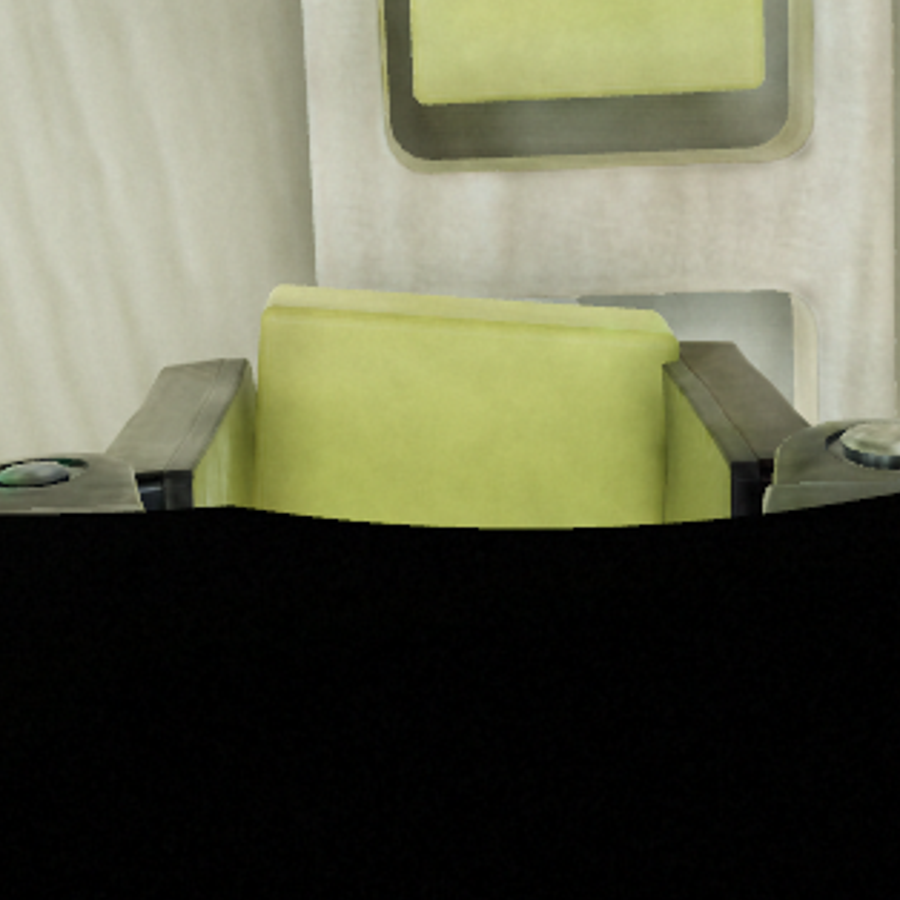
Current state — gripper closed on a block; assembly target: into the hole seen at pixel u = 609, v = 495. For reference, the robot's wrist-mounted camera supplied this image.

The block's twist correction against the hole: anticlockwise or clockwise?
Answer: The twist correction is anticlockwise.

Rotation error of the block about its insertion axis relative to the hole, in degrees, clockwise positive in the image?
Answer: +6

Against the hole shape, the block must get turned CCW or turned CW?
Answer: CCW

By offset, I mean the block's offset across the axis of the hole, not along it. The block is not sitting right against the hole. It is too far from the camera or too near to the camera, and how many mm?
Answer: Too near to the camera, by 10.7 mm.

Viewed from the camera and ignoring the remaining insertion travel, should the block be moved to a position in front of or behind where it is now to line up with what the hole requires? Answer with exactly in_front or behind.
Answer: behind

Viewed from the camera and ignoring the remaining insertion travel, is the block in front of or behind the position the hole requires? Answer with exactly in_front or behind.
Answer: in_front

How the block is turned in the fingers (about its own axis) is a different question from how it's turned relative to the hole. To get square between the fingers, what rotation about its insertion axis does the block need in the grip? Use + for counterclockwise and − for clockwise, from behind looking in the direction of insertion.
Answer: 7°

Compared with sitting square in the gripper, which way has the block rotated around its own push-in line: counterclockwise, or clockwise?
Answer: It has rotated clockwise, by 7 degrees.

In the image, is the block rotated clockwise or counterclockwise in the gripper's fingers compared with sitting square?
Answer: clockwise

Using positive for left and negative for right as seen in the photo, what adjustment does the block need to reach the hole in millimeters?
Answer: -13.3 mm
